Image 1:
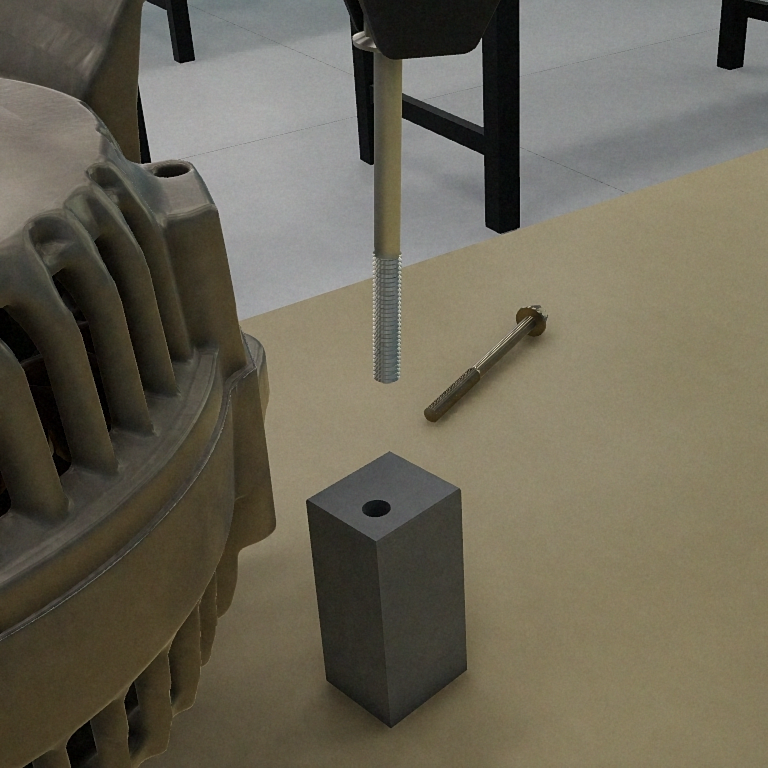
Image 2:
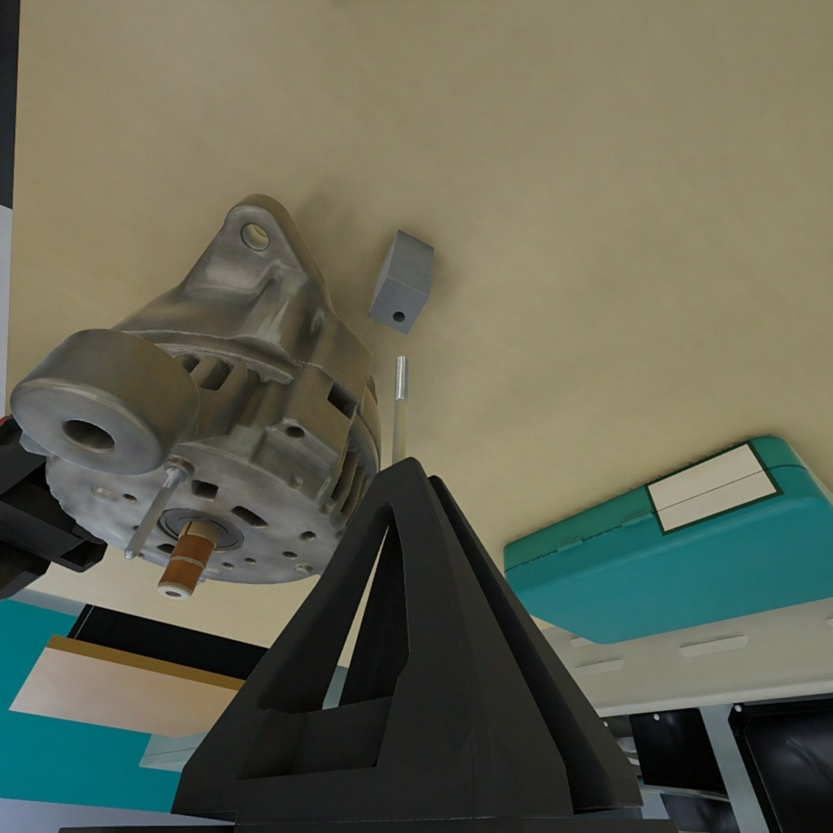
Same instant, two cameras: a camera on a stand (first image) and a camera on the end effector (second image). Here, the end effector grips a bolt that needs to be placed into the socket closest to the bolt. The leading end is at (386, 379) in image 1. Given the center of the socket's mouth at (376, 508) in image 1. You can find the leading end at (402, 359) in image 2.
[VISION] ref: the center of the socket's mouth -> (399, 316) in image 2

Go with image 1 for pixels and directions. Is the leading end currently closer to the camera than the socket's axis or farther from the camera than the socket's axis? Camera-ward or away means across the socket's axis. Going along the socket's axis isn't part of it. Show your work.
Image 1: leading end at (386, 379), socket at (376, 508)
Image 2: leading end at (402, 359), socket at (399, 316)
Let g be the gap along the axis, d the offset away from image 1's camera, and s the offset to the right in image 1
s ≈ 3.6 mm
In image 1 it looks 22.2 mm out along the axis: 0.81 g + 0.59 d - 0.01 s = 22.2
In image 2 it looks 16.0 mm out along the axis: 0.55 g - 0.7 d - 0.45 s = 16.0
Solving: g = 29.1 mm, d = -2.3 mm
=> Closer
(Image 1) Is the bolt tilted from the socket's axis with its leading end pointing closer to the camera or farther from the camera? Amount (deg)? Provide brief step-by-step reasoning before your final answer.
If it were straight, the bolt would be seen about 60° from end-on
It's seen about 58° from end-on
Its back end leans 60 - 58 = 2° closer to the camera, so its leading end points farther from the camera
=> Farther, 2°
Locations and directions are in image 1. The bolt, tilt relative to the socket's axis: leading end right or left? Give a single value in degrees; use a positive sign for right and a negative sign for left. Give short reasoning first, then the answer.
Leading end at (386, 379)
50 mm back along its center line: (387, 98)
If it were straight, that would be at (367, 96)
The difference has a component of 20.2 px right
At about 6.57 px/mm, that's 20.2 / 6.57 = 3.1 mm
Its back end leans asin(3.1 / 50) = 4° that way, so its leading end points left
=> -4
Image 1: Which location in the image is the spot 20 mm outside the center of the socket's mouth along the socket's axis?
(369, 418)
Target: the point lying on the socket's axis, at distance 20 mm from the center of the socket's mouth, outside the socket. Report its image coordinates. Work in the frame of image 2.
(394, 343)
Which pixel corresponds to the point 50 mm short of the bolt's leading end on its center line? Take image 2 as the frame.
(398, 459)
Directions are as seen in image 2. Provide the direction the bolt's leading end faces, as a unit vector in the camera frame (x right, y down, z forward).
[0.00, -0.72, 0.69]
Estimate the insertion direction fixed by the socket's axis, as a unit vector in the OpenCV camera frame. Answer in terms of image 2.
[0.07, -0.72, 0.70]
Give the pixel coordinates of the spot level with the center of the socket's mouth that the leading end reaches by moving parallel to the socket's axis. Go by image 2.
(408, 318)
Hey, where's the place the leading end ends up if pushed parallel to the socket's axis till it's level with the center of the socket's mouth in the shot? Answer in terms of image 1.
(395, 514)
